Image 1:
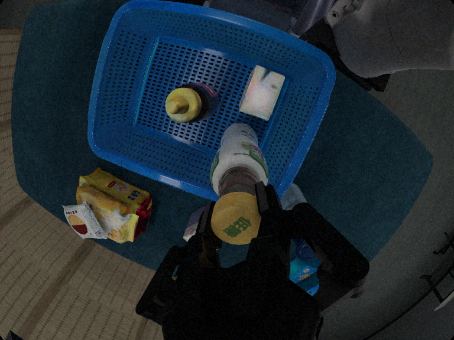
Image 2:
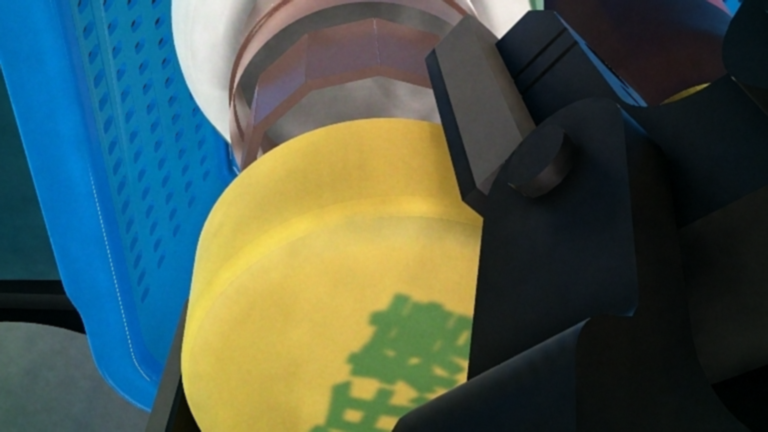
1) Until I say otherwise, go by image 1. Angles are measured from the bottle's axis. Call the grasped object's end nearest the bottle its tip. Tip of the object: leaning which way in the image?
Right
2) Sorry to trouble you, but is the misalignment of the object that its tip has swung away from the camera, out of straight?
No
